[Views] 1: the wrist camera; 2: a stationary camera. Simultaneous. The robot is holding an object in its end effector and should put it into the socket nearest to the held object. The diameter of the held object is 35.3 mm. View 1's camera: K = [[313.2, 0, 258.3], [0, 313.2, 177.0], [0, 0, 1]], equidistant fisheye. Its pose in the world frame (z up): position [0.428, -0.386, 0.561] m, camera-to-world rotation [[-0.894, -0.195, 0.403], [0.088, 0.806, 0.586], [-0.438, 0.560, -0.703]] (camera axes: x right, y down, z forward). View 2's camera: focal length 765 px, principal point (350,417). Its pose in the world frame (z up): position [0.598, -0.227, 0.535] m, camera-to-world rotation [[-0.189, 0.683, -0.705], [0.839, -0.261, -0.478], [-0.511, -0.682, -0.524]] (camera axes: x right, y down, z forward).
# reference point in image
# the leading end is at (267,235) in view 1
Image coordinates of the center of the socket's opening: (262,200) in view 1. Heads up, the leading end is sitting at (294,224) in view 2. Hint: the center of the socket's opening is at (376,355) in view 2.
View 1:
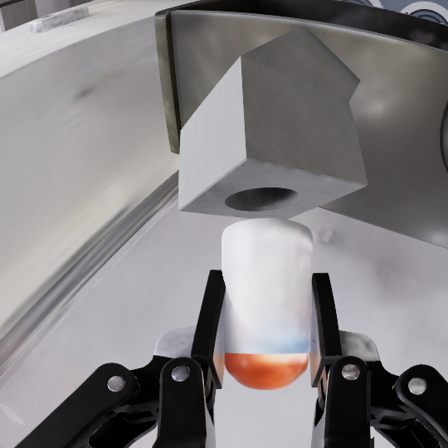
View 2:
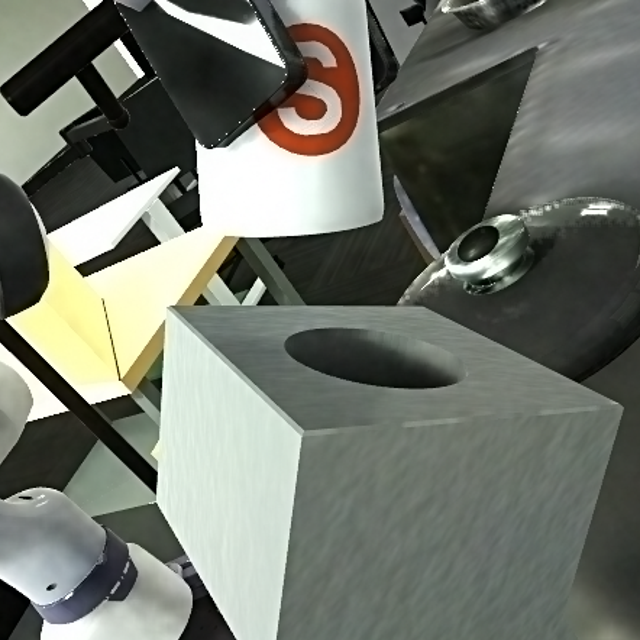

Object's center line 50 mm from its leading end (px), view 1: (266,366)
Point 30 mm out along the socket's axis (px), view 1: (267,263)
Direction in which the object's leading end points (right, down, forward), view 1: [0.01, -0.85, 0.53]
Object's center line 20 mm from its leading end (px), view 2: (285,114)
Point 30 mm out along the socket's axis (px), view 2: (401,197)
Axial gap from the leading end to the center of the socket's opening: 2.1 cm
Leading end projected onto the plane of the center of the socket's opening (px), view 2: (282,328)
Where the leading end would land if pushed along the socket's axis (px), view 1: (263,184)

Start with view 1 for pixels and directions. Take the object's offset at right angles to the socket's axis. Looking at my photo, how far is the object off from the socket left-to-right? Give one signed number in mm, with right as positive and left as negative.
+1 mm

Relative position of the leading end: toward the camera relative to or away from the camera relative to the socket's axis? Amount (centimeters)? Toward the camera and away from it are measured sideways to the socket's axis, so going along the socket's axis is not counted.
Toward, 2.2 cm

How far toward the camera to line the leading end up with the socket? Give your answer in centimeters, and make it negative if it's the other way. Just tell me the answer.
-2.2

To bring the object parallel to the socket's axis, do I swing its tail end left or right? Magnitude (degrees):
Right, 4 deg

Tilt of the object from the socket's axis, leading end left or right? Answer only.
Right

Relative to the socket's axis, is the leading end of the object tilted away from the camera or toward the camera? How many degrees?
Away, 10 deg

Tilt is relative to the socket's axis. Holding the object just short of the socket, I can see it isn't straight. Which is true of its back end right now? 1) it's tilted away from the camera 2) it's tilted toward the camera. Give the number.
2

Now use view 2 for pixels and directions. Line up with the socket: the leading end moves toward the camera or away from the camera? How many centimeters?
Toward, 1.0 cm
